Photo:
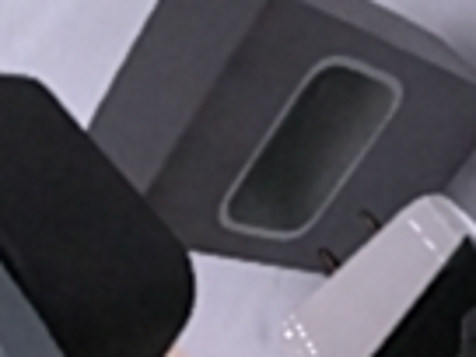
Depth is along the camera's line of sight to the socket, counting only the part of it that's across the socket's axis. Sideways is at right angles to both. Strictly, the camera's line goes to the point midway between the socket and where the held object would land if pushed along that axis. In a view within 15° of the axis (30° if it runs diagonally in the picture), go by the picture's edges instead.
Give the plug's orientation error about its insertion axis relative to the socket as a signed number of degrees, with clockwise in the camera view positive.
14.5°
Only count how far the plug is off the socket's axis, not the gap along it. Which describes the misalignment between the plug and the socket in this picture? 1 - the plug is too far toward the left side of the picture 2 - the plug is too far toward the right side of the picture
1
